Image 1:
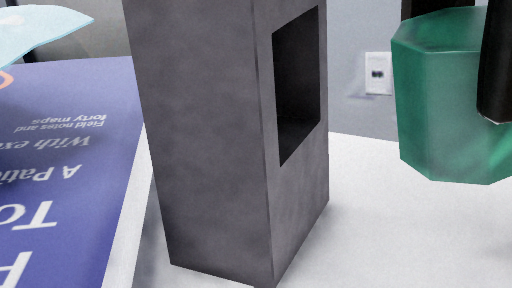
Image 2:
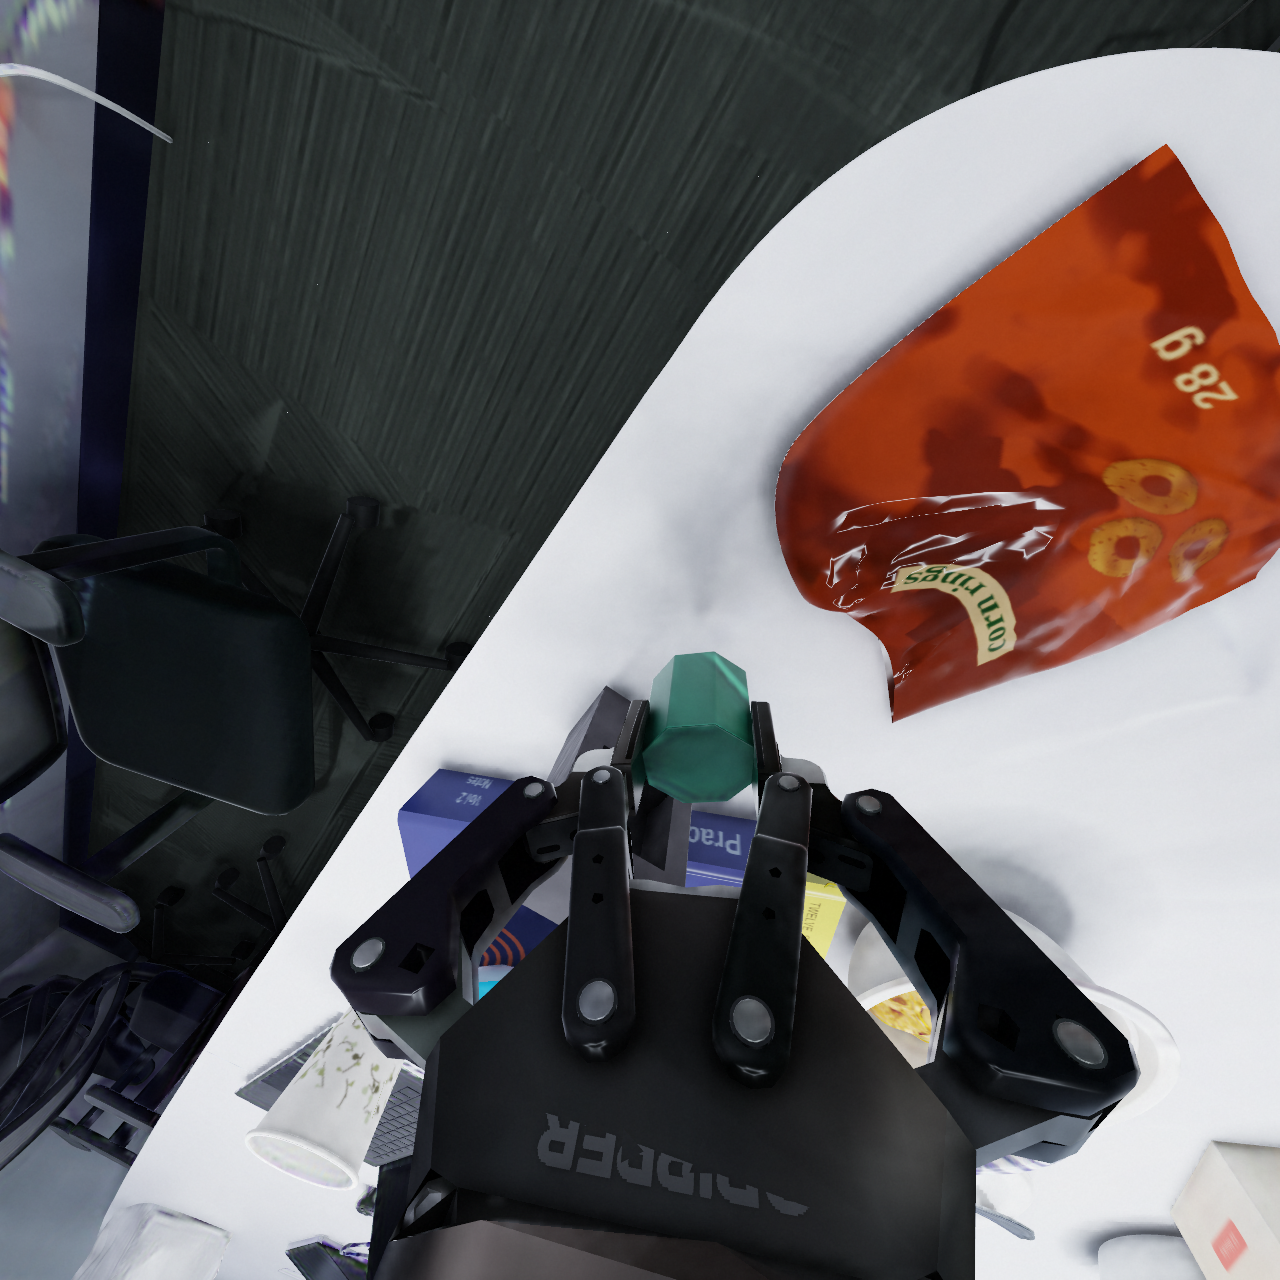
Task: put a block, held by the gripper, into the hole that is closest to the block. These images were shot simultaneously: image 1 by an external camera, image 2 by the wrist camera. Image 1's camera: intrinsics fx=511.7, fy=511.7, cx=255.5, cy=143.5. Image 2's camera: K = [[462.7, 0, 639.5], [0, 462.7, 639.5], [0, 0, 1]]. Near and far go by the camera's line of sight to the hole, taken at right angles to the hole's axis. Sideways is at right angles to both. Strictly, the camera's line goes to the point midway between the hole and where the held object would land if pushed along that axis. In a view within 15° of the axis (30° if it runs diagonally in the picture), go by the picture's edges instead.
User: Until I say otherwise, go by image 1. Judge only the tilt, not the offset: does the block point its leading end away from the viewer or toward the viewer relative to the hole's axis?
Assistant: away
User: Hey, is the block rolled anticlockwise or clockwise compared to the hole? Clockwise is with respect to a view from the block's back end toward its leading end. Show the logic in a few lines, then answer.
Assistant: Across its leading end, its midline runs from (395, 29) to (404, 147)
Matched to the hole, that would run from (397, 27) to (403, 150)
So it's rolled about 6° anticlockwise
Answer: anticlockwise
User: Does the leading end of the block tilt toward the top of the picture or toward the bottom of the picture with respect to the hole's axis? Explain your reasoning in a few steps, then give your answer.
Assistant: Leading end at (400, 92)
20 mm back along its center line: (470, 92)
If it were straight, that would be at (469, 97)
The difference has a component of 5.5 px toward the top of the picture
At about 3.44 px/mm, that's 5.5 / 3.44 = 1.6 mm
Its back end leans asin(1.6 / 20) = 5° that way, so its leading end points toward the bottom of the picture
Answer: down
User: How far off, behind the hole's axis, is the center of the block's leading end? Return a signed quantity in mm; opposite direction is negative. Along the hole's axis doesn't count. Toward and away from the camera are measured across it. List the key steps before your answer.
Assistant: Image 1: leading end at (400, 92), hole at (299, 83)
Image 2: leading end at (670, 751), hole at (631, 802)
Let g be the gap along the axis, d the offset away from image 1's camera, and s the offset downward in image 1
s ≈ 0.2 mm
In image 1 it looks 31.3 mm out along the axis: 0.94 g + 0.35 d = 31.3
In image 2 it looks -3.2 mm across the axis (right is positive): -1.0 d - 0.04 s = -3.2
Solving: g = 32.1 mm, d = 3.2 mm
Answer: 3.2
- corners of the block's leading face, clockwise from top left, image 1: (402, 19), (410, 133), (398, 162), (388, 40)
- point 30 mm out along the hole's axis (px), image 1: (391, 90)
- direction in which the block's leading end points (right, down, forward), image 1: [-0.88, -0.05, 0.47]
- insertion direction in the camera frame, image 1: [-0.90, -0.12, 0.41]
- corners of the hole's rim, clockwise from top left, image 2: (603, 744), (675, 789), (664, 871), (576, 819)
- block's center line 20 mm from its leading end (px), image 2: (701, 723)
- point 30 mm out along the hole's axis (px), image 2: (672, 761)
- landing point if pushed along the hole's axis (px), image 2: (626, 797)
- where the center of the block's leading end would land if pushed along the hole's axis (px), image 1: (302, 84)
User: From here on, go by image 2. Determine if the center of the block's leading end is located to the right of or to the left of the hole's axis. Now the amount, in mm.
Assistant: 3.2 mm left
